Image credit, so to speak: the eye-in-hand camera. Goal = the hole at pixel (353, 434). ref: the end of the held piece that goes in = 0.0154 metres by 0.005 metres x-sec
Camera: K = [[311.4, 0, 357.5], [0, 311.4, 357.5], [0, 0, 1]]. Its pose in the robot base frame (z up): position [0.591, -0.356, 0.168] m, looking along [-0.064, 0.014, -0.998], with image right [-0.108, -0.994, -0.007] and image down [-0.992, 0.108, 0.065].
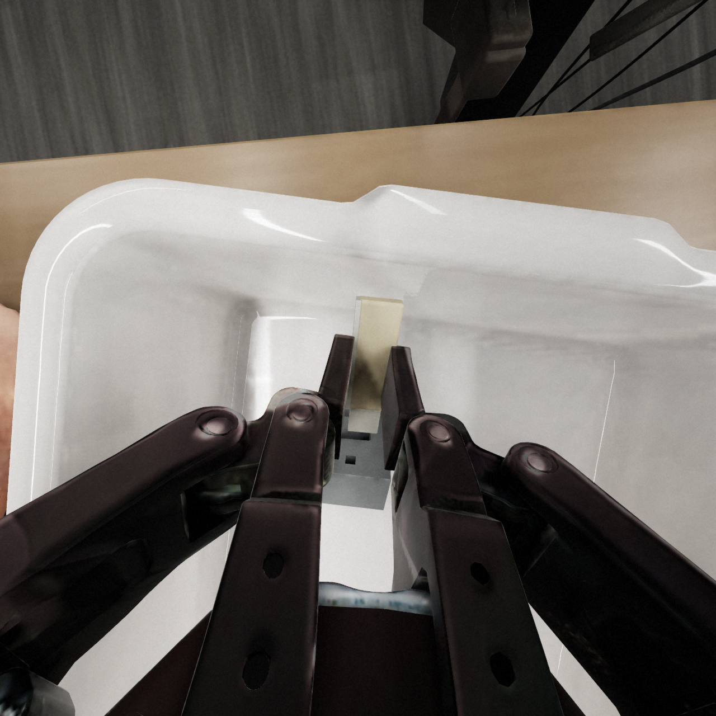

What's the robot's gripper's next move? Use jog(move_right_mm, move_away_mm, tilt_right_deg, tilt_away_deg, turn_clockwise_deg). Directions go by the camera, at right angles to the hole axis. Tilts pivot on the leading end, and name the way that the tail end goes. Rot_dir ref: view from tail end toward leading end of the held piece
jog(-3.7, 10.1, 1, -3, 2)

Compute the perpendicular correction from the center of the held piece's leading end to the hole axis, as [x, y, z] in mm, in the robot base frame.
[5.7, 2.1, -8.9]

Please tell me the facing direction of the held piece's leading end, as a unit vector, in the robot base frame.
[-0.88, 0.19, -0.44]

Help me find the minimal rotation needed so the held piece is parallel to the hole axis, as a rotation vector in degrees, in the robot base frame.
[0, -3, 0]

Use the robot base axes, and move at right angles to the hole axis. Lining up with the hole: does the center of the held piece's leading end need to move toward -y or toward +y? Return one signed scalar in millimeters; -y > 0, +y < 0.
-2.1
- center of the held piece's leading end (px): (362, 430)
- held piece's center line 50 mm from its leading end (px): (377, 316)
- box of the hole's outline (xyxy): [334, 428, 370, 440]
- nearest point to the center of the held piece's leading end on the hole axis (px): (356, 411)
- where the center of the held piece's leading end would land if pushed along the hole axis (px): (358, 453)
